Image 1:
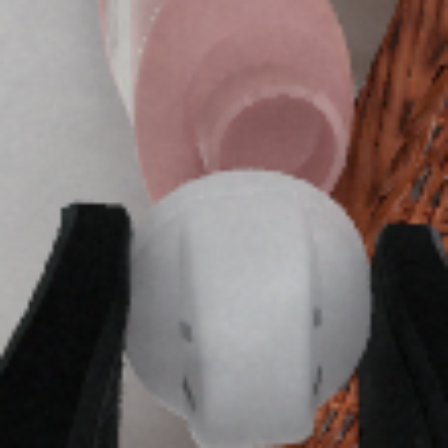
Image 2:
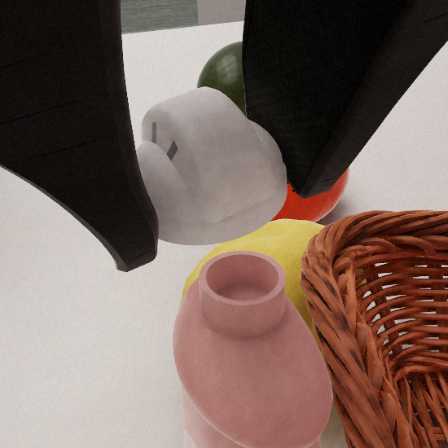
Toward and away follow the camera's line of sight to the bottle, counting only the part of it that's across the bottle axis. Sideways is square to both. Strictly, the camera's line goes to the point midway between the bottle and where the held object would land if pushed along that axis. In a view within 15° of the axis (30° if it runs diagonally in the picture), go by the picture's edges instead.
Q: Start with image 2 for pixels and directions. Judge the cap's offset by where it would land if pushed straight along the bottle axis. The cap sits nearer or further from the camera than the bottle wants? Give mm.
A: Nearer, 8 mm.
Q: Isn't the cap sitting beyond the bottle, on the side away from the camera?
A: No
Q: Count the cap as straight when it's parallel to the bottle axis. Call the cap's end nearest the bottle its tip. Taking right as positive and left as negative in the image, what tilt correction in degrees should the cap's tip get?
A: -5°
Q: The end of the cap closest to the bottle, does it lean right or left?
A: It leans right.
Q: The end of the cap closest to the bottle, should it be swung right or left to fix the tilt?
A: It should be swung left.
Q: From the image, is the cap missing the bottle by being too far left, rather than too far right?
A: Yes
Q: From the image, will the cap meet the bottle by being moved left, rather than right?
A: No
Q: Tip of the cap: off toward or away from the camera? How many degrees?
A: Away, 4°
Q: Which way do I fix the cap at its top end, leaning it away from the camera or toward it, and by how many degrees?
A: Away from the camera, 4°
